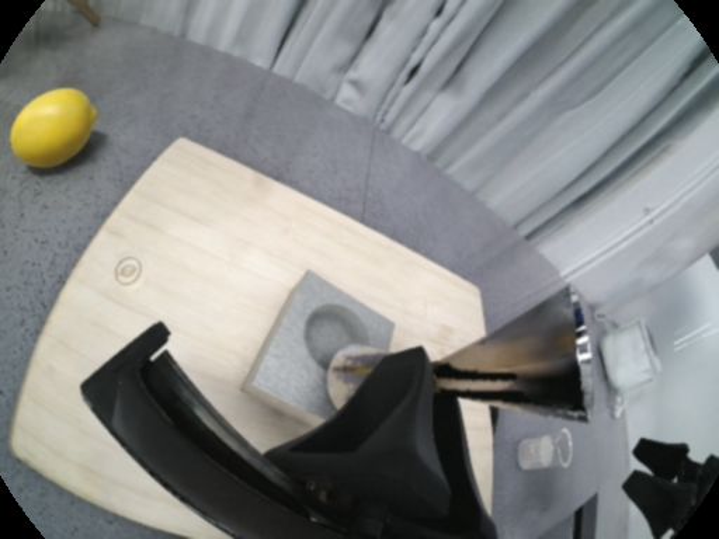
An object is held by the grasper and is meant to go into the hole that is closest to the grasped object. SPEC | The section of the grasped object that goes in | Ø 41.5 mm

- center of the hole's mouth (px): [338, 337]
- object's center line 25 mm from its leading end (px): [391, 379]
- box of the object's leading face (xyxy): [327, 344, 384, 417]
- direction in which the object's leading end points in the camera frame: [-0.65, 0.30, 0.70]
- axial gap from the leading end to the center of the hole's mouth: 6 mm
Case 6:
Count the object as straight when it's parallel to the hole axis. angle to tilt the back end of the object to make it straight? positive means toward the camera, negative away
+4°
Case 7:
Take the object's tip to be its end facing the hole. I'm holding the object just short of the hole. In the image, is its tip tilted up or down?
Up
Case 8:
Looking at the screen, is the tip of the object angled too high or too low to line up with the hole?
Too high
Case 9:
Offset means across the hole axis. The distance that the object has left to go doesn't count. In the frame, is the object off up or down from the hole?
down
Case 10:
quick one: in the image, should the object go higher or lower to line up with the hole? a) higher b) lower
a
